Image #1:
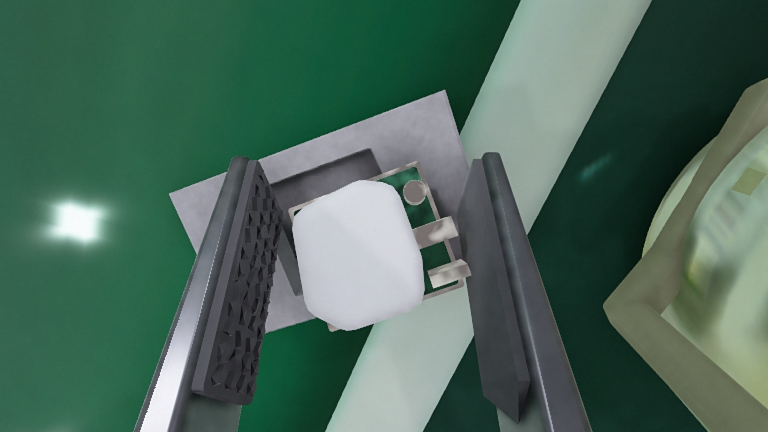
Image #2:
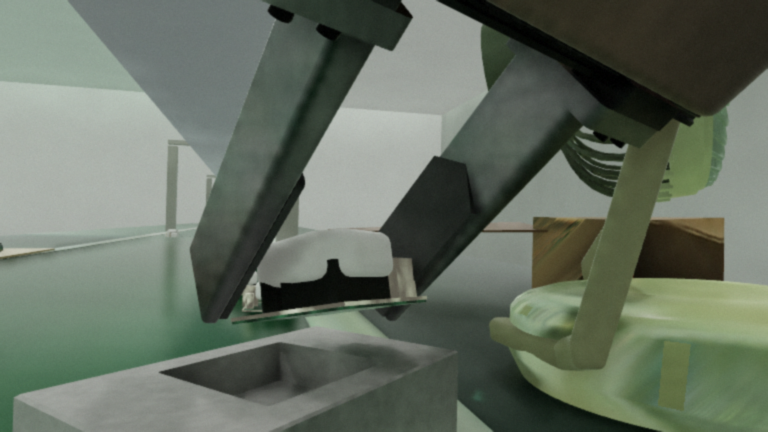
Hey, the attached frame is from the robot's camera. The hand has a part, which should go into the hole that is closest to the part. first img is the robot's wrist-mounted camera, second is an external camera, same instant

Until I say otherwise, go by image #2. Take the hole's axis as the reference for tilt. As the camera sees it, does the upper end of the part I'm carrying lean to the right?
No
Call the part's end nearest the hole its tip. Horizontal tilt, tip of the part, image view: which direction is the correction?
Left
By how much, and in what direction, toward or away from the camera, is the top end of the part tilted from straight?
11° away from the camera
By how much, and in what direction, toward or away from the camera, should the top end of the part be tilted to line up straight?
11° toward the camera
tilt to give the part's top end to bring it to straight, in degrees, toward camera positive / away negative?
+11°
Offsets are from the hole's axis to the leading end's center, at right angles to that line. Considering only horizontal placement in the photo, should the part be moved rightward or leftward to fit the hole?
It should be moved leftward.
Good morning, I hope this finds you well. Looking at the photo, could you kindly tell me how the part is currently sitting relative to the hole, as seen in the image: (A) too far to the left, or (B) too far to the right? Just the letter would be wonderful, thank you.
B
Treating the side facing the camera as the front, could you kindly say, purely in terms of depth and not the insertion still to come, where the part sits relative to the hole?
Behind it
